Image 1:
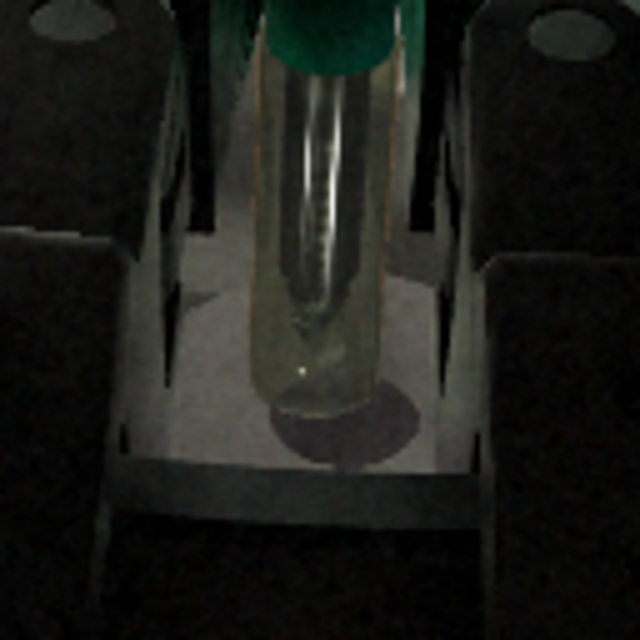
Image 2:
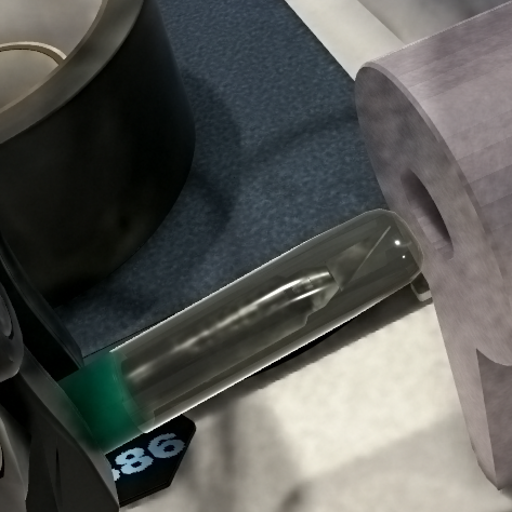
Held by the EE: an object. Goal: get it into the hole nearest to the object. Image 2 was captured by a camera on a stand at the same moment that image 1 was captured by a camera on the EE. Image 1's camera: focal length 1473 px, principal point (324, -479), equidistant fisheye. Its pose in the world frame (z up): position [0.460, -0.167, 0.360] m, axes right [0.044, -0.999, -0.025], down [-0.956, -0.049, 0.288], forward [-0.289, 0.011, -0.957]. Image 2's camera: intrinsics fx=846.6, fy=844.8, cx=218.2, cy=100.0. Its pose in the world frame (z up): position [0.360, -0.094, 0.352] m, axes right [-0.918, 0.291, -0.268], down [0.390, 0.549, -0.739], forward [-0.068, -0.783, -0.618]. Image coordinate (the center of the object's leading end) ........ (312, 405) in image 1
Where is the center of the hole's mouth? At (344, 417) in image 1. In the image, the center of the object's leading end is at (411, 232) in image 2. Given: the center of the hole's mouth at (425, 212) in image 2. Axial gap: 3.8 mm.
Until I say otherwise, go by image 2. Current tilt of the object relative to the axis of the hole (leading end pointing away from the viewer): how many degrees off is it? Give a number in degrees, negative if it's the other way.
-6
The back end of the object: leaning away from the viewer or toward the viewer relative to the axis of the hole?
Away
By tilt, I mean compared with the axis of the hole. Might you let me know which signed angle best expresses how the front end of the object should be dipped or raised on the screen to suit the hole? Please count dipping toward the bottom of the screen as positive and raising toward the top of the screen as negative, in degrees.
+5°
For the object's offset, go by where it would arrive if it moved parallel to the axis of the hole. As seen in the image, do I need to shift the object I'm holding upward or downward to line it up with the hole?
upward
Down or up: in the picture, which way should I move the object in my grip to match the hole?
up
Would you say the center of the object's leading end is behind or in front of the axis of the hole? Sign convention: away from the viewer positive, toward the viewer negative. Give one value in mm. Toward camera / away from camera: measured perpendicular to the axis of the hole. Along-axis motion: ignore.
-3.4
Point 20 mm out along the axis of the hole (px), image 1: (355, 294)
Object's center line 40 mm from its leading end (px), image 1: (328, 88)
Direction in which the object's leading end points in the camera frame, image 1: [-0.04, 0.99, 0.16]
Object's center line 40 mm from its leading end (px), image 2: (162, 371)
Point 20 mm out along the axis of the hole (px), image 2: (299, 268)
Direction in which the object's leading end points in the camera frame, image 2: [0.87, -0.49, -0.01]
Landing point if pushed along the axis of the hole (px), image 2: (436, 221)
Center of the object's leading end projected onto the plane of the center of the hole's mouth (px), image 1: (310, 427)
